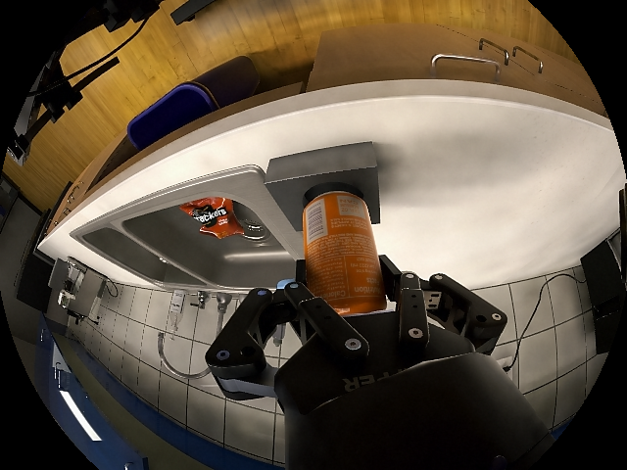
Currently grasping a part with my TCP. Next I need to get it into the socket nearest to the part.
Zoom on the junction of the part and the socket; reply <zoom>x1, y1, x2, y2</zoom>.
<zoom>240, 120, 480, 360</zoom>
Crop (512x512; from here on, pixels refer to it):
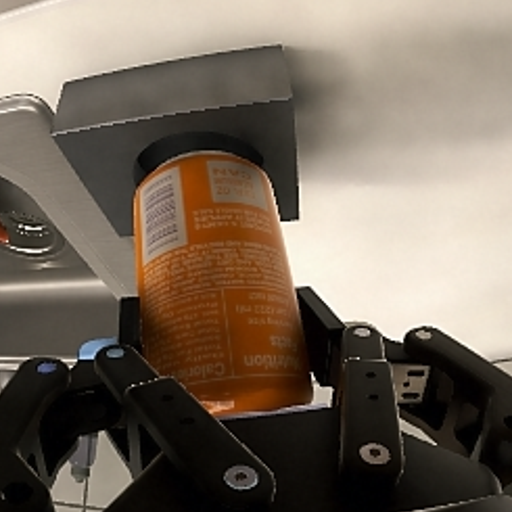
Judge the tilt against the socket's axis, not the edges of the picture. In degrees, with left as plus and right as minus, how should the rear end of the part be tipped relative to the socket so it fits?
+6.6°
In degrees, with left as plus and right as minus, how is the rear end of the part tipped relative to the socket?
-6.6°
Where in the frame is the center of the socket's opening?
(200, 177)
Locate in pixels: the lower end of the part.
(201, 187)
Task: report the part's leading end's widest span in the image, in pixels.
114 px
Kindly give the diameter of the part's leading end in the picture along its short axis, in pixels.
69 px
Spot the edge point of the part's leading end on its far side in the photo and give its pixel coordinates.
(201, 218)
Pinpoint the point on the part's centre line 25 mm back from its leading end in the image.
(208, 237)
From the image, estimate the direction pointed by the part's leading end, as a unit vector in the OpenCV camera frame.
[-0.06, -0.86, 0.51]
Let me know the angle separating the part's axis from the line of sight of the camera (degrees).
53.1°
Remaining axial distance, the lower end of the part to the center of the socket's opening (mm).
5.4 mm
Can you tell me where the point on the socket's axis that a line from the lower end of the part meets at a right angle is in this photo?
(200, 187)
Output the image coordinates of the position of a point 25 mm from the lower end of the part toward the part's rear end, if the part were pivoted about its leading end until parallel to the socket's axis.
(201, 237)
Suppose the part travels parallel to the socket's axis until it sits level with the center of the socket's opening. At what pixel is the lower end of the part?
(201, 177)
